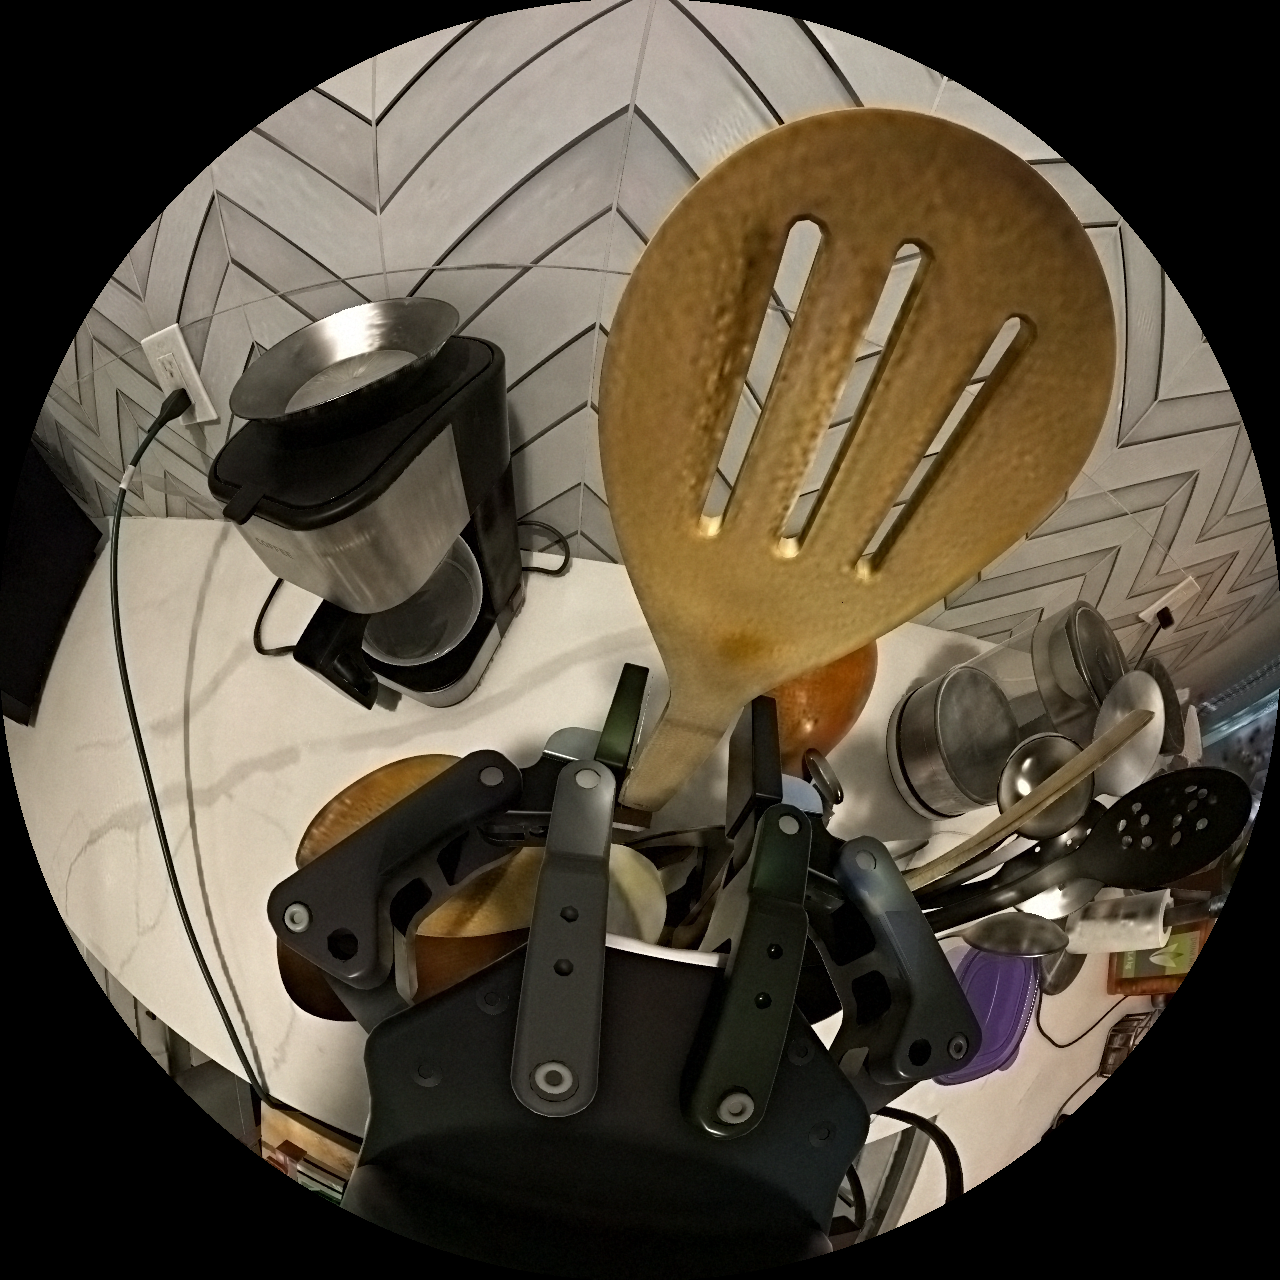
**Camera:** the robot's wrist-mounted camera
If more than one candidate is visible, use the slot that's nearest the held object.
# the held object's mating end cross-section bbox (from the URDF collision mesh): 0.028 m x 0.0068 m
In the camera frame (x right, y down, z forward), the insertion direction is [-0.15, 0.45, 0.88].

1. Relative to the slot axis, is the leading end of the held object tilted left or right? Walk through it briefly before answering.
Leading end at (636, 804)
50 mm back along its center line: (645, 790)
If it were straight, that would be at (650, 795)
The difference has a component of 4.5 px left
At about 1.83 px/mm, that's 4.5 / 1.83 = 2.5 mm
Its tail end leans asin(2.5 / 50) = 3° that way, so its leading end points right
So: right
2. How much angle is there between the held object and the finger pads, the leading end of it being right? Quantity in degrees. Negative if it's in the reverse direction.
-1
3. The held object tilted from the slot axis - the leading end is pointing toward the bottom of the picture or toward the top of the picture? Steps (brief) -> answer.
Leading end at (636, 804)
50 mm back along its center line: (645, 790)
If it were straight, that would be at (650, 795)
The difference has a component of 5.0 px toward the top of the picture
At about 1.81 px/mm, that's 5.0 / 1.81 = 2.8 mm
Its tail end leans asin(2.8 / 50) = 3° that way, so its leading end points toward the bottom of the picture
So: down
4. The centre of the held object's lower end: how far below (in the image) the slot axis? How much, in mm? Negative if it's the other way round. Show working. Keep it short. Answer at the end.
Leading end at (636, 804), slot at (616, 799)
Gap along the axis ≈ 28.3 mm
Pushed straight in, it lands at (631, 808)
Its miss has a component of 9.2 px toward the bottom of the picture
Scale that way ≈ 1.38 px/mm
Offset = 9.2 / 1.38 = 6.7 mm
So: +6.7
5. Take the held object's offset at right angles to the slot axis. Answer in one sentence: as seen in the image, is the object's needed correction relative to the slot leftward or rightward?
Its needed correction is leftward.
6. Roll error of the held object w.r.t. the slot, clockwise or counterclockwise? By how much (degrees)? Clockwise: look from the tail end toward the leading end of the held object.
5 degrees clockwise
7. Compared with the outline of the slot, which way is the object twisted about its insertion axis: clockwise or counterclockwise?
It's twisted clockwise.
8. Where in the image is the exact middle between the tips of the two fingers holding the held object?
(695, 705)
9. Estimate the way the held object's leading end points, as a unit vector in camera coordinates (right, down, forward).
[-0.10, 0.50, 0.86]
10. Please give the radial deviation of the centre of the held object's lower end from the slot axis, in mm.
12.6
